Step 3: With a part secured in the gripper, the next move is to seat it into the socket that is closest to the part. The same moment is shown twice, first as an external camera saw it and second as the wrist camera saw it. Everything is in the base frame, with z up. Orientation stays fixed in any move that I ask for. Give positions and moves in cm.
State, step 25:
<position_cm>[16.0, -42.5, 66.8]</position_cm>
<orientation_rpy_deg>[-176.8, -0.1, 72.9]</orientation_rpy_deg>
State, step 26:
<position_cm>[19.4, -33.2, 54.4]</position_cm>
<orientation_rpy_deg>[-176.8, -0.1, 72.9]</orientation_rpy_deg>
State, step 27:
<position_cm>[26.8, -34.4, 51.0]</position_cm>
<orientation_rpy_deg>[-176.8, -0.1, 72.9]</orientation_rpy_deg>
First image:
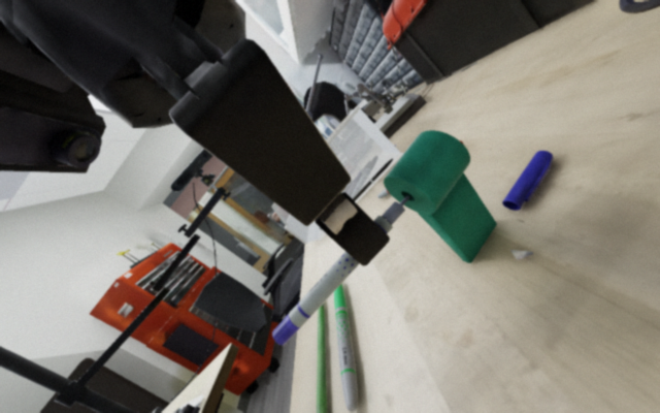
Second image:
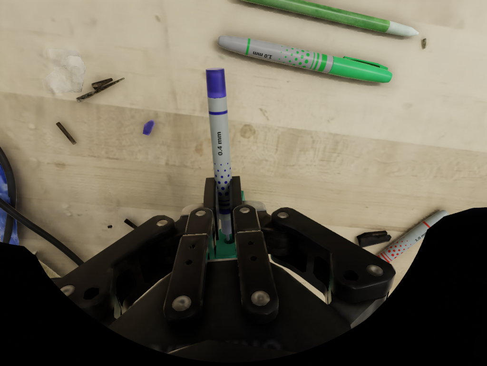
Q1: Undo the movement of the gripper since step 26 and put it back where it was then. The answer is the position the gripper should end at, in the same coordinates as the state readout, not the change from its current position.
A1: [19.4, -33.2, 54.4]
